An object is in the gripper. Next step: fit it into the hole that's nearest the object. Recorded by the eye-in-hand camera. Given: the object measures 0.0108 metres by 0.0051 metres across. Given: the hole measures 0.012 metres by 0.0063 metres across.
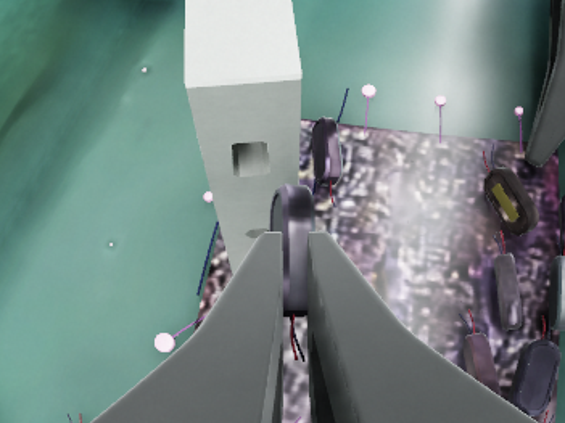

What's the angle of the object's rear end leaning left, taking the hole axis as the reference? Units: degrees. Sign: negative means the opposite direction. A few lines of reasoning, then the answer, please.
Leading end at x=290, y=187
20 mm back along its center line: x=292, y=307
If it were straight, that would be at x=305, y=304
The difference has a component of 13.1 px left
At about 6.69 px/mm, that's 13.1 / 6.69 = 2.0 mm
Its rear end leans asin(2.0 / 20) = 6° that way, so its leading end points right
Final answer: +6
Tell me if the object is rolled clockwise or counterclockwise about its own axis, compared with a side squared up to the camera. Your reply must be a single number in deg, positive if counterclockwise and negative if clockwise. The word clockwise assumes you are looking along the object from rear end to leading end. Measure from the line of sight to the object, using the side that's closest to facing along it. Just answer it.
-14
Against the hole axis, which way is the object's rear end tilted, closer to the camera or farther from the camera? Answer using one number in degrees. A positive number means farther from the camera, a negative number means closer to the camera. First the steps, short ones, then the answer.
If it were straight, the object would be seen about 65° from end-on
It's seen about 70° from end-on
Its rear end leans 70 - 65 = 5° farther from the camera, so its leading end points closer to the camera
Final answer: +5
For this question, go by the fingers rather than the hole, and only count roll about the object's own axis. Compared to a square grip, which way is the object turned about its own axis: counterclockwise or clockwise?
Clockwise
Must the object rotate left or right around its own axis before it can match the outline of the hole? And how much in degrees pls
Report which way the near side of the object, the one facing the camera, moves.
14° left
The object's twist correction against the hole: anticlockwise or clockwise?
The twist correction is anticlockwise.
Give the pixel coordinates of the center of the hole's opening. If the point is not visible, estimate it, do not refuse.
x=250, y=160
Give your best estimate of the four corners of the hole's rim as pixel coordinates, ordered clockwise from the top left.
x=228, y=143, x=268, y=140, x=270, y=174, x=233, y=177
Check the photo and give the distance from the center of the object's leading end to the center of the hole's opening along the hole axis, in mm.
5.0
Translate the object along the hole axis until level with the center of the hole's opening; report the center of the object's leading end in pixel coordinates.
x=287, y=161
